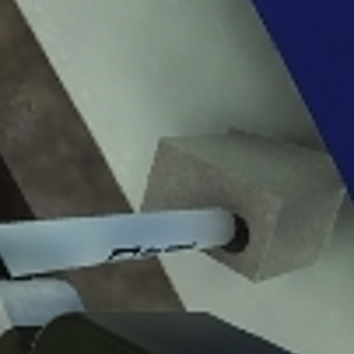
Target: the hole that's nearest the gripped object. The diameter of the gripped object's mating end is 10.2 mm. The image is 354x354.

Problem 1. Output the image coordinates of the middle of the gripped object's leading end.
(220, 226)

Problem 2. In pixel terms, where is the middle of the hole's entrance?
(232, 233)

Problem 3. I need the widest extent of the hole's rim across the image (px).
41 px

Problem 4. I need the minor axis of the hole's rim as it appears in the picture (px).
33 px

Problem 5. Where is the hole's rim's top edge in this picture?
(228, 213)

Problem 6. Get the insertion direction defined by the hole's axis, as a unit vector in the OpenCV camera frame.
[0.75, -0.16, 0.64]

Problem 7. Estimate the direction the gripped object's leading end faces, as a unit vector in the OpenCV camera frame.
[0.66, -0.10, 0.74]

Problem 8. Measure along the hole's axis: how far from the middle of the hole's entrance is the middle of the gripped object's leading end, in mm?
1.2 mm

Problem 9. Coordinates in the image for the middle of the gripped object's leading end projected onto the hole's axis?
(230, 234)

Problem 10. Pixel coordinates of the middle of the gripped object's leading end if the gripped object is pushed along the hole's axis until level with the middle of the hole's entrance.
(222, 226)

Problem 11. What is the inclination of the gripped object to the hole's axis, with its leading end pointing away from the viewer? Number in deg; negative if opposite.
8.1

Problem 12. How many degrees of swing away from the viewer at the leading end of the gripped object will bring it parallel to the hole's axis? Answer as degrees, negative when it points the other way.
-8.1

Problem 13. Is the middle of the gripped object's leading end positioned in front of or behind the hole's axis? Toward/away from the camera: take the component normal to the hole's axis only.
behind

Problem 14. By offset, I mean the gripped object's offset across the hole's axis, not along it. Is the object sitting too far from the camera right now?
Yes

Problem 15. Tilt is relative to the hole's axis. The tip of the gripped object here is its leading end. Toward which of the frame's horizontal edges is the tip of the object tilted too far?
Toward the bottom edge

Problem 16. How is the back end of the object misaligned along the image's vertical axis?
Tilted up

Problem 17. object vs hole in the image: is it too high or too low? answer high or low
high
